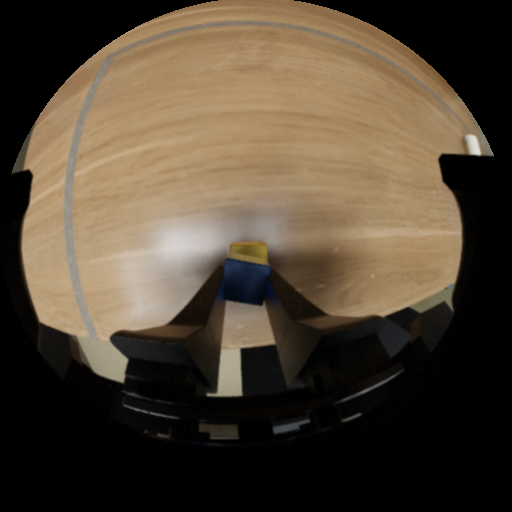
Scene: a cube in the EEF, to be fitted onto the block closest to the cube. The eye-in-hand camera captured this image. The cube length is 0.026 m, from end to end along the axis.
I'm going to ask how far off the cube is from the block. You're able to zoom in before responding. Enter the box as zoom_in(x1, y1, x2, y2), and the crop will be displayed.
zoom_in(200, 230, 300, 330)
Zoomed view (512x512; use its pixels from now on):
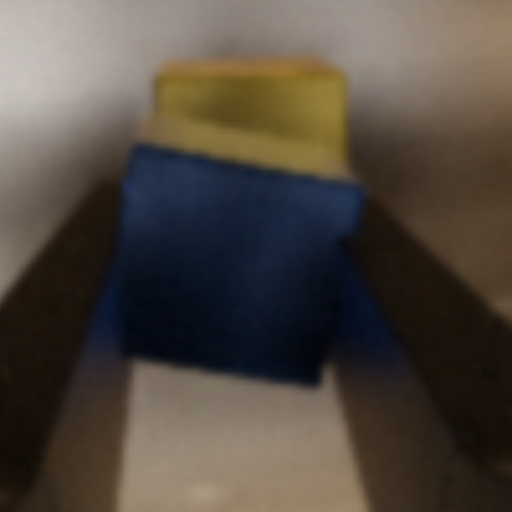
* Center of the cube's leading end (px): (221, 216)
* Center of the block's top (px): (253, 169)
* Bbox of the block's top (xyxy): [152, 70, 350, 266]
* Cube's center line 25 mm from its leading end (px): (229, 271)
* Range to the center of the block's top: 12.9 cm
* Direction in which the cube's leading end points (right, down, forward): [-0.10, -0.15, 0.98]
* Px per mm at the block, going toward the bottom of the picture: 6.9
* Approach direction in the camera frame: [-0.10, -0.16, 0.98]
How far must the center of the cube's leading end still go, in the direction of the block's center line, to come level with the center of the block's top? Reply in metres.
Unclear when looking along the axis: probably 0.001 to 0.015 m. A look from the side would settle it.
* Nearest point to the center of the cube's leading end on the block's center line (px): (257, 180)
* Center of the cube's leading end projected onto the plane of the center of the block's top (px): (220, 203)
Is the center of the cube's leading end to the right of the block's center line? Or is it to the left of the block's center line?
Left
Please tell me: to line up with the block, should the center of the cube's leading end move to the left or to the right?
Right
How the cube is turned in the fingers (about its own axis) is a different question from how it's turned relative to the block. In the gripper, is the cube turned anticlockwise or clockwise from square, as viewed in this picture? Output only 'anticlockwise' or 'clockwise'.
clockwise
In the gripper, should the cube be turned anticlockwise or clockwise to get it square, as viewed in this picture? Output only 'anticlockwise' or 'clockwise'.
anticlockwise
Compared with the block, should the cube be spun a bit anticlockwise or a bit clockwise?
anticlockwise
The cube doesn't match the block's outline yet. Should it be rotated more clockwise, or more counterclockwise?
It should be rotated more counterclockwise.
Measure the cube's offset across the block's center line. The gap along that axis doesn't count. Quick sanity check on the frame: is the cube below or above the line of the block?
Below
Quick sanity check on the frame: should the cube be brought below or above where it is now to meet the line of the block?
Above
